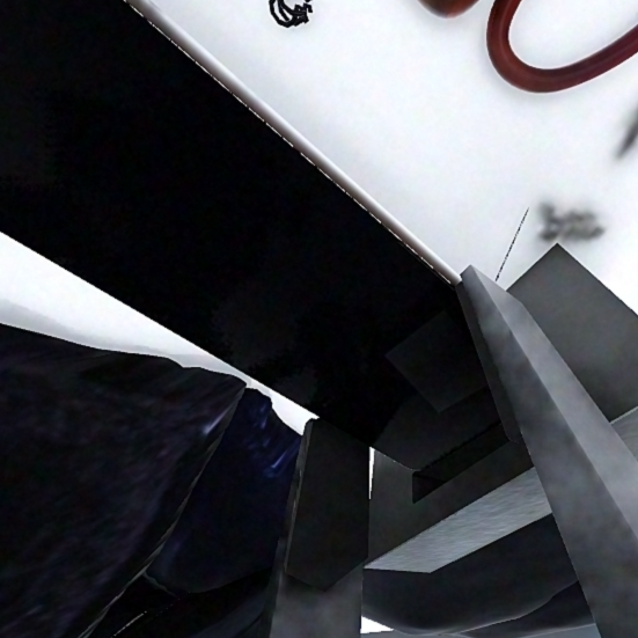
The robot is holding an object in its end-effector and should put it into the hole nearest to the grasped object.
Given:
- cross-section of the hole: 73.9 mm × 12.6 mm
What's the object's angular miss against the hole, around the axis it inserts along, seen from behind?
2 degrees clockwise
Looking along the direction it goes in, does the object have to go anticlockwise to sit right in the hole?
Yes
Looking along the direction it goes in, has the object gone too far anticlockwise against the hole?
No
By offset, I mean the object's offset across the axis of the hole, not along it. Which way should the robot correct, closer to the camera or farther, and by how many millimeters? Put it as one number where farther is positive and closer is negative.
+9.1 mm
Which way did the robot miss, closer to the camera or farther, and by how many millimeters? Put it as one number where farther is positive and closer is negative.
-9.1 mm
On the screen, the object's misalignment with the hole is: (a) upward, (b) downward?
(a) upward
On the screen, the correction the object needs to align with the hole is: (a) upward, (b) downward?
(b) downward
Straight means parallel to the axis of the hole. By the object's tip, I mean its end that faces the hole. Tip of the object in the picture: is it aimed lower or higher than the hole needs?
lower
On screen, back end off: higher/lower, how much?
Higher, 10°
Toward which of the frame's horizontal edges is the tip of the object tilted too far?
Toward the bottom edge
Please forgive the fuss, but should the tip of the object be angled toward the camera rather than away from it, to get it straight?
No
